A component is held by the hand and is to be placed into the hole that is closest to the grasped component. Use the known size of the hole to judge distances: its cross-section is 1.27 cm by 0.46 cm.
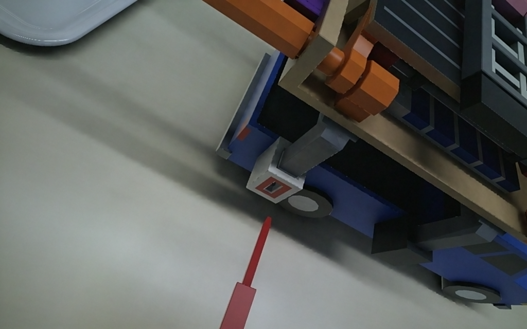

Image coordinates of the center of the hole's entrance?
[272, 188]
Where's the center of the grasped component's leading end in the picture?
[268, 218]
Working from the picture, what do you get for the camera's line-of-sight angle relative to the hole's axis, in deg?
61.8 deg
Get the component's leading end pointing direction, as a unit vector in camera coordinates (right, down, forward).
[0.32, -0.80, 0.51]
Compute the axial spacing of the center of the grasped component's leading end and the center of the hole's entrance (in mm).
20 mm
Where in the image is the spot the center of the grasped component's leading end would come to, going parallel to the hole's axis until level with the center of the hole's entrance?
[279, 188]
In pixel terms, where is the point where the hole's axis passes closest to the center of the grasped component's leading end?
[262, 218]
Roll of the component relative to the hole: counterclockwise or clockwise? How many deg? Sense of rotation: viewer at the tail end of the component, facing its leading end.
Can't tell exactly from this view: probably between 1.0 deg counterclockwise and 32.0 deg counterclockwise. A closer look or another angle would help.
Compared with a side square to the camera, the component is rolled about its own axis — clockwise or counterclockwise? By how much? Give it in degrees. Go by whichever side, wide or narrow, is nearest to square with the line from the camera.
Hard to tell from this view: probably between 22.0 deg clockwise and 8.0 deg counterclockwise. A closer look or another angle would help.
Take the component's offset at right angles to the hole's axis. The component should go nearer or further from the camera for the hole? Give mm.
Further, 3 mm.
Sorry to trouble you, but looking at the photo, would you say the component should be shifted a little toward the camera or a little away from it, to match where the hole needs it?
away
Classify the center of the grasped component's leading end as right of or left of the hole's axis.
right
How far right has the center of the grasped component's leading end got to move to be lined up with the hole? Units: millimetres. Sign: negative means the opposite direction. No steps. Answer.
-3
